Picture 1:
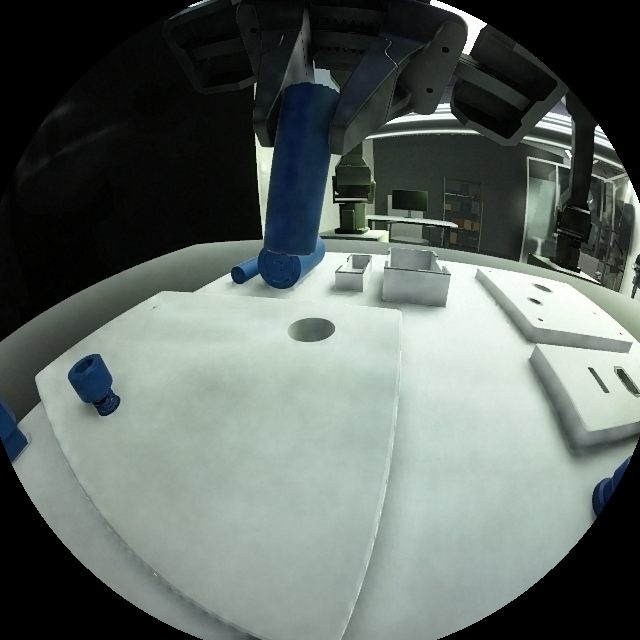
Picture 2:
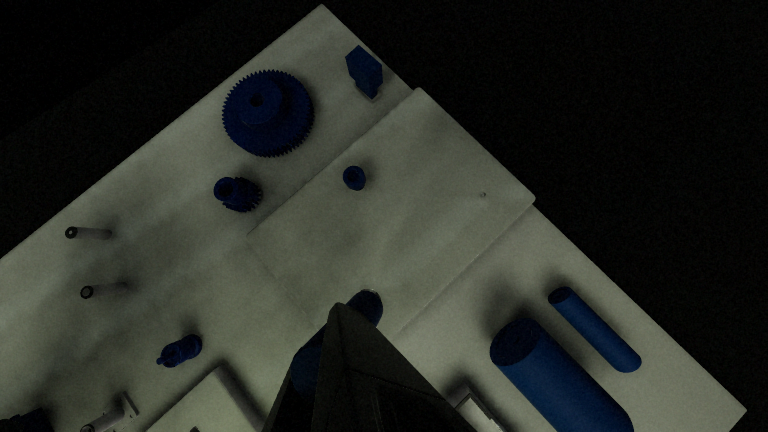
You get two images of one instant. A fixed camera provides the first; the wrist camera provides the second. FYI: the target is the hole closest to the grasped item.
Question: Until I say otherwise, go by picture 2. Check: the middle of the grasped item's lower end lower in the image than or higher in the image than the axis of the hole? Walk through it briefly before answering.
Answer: Leading end at (366, 307), hole at (367, 303)
Gap along the axis ≈ 28.4 mm
Pushed straight in, it lands at (371, 296)
Its miss has a component of 7.3 px toward the top of the picture
Scale that way ≈ 1.77 px/mm
Offset = 7.3 / 1.77 = 4.1 mm
Answer: higher
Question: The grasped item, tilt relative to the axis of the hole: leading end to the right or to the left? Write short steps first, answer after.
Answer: Leading end at (366, 307)
30 mm back along its center line: (343, 339)
If it were straight, that would be at (356, 328)
The difference has a component of 13.9 px to the left
At about 2.88 px/mm, that's 13.9 / 2.88 = 4.8 mm
Its tail end leans asin(4.8 / 30) = 9° that way, so its leading end points to the right
Answer: right
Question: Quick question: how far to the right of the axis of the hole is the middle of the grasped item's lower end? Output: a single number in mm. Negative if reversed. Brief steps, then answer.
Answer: Leading end at (366, 307), hole at (367, 303)
Gap along the axis ≈ 28.4 mm
Pushed straight in, it lands at (371, 296)
Its miss has a component of 4.4 px to the right
Scale that way ≈ 1.7 px/mm
Offset = 4.4 / 1.7 = 2.6 mm
Answer: 2.6
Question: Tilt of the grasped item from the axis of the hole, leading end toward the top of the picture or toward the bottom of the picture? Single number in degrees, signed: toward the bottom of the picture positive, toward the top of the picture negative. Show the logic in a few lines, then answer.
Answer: Leading end at (366, 307)
30 mm back along its center line: (343, 339)
If it were straight, that would be at (356, 328)
The difference has a component of 12.3 px toward the bottom of the picture
At about 3.09 px/mm, that's 12.3 / 3.09 = 4.0 mm
Its tail end leans asin(4.0 / 30) = 8° that way, so its leading end points toward the top of the picture
Answer: -8
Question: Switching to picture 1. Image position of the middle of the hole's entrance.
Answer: (310, 328)
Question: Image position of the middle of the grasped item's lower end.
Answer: (289, 248)
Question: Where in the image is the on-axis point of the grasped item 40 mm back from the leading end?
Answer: (307, 119)
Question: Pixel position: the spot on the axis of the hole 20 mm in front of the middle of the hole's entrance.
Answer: (307, 273)
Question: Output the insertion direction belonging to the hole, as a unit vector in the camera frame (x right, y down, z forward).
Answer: [0.05, 0.88, 0.47]
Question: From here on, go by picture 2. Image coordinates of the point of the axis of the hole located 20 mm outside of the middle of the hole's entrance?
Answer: (363, 312)
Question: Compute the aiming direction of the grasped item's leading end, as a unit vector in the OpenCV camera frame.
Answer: [0.20, 0.01, 0.98]
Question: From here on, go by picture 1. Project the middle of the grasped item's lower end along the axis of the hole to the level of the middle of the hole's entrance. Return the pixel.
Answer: (297, 328)
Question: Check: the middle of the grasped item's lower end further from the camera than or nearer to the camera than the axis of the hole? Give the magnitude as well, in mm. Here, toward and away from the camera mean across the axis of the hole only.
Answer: further, 0.7 mm
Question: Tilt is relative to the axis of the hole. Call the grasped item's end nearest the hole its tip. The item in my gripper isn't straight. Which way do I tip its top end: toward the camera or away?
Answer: Away from the camera.
